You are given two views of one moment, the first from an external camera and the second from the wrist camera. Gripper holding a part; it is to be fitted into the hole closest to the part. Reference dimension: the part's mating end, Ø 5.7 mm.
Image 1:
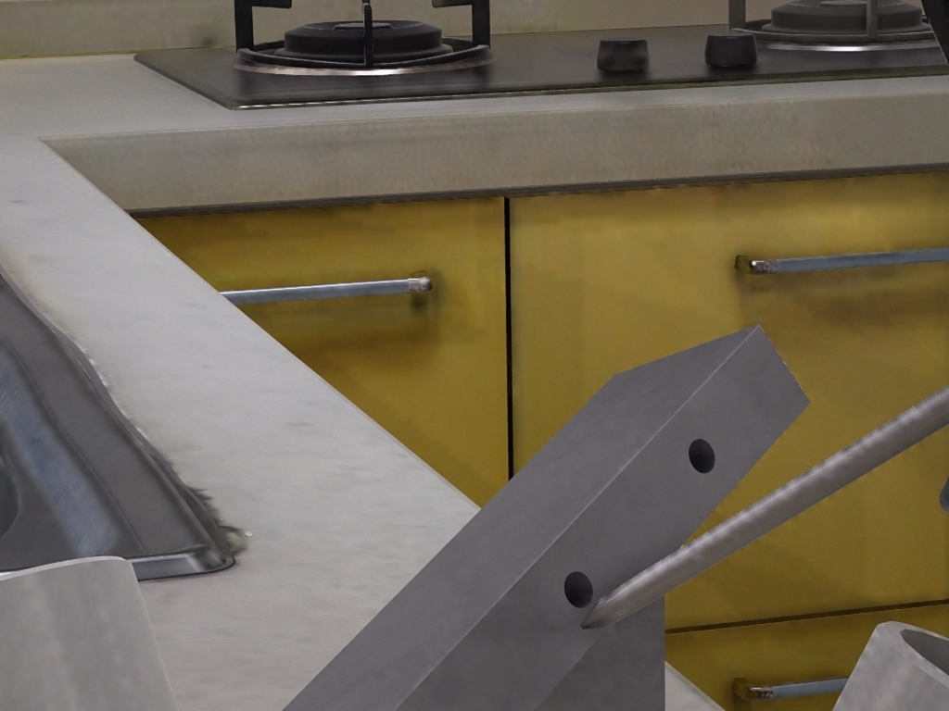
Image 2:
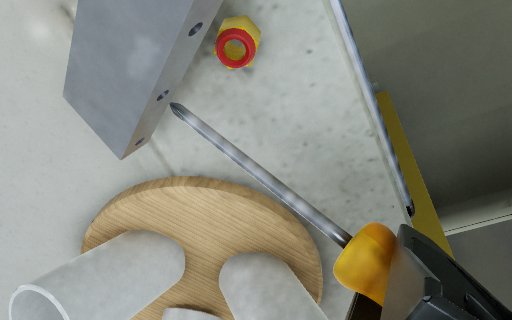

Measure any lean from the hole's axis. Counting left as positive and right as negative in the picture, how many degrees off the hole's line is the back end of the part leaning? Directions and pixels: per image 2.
-8°
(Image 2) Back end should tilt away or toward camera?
away
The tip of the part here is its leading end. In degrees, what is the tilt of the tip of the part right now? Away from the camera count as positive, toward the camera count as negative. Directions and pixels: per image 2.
+22°
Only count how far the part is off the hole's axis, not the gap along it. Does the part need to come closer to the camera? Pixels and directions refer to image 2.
Yes.
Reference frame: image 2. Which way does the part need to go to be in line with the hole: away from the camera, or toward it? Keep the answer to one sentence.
It needs to go toward the camera.
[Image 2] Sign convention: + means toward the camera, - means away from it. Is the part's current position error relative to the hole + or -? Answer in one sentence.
The error is -.
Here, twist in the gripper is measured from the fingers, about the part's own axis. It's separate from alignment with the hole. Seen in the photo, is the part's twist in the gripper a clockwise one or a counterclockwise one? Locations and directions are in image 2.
It's a counterclockwise twist.
